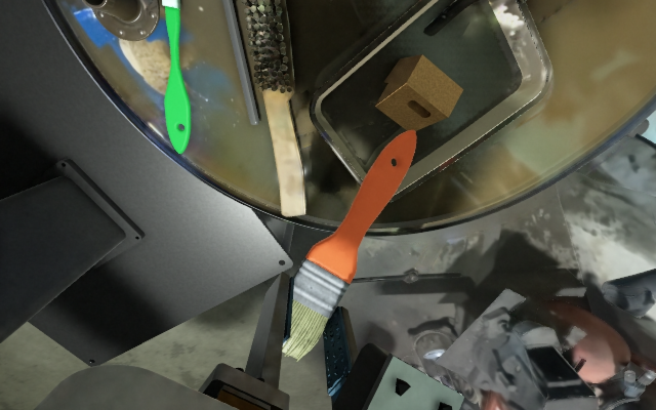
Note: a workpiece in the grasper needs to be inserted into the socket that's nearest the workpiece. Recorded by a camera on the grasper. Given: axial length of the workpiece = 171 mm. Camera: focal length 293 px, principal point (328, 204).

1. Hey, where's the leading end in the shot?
(412, 131)
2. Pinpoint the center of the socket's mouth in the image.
(418, 109)
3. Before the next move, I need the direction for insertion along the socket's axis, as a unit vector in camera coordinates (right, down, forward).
[0.49, -0.86, 0.14]
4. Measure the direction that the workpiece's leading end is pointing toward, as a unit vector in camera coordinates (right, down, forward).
[0.53, -0.84, 0.10]
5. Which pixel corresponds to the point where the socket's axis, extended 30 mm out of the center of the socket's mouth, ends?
(399, 145)
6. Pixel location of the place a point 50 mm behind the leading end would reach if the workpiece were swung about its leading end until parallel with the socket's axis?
(379, 192)
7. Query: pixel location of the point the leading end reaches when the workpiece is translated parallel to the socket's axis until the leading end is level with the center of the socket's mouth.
(422, 113)
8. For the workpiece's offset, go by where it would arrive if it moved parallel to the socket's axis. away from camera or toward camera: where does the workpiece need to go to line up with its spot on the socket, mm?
toward camera, 2.1 mm
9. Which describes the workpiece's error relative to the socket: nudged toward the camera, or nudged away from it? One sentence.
It's nudged away from the camera.
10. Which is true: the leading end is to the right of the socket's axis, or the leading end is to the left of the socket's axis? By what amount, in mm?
Right, 3.6 mm
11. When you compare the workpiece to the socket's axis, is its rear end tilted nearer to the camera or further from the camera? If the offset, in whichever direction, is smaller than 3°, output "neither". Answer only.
neither
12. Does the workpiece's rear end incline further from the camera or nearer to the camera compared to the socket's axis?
Further
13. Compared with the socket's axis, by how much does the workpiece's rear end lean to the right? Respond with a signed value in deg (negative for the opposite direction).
-2
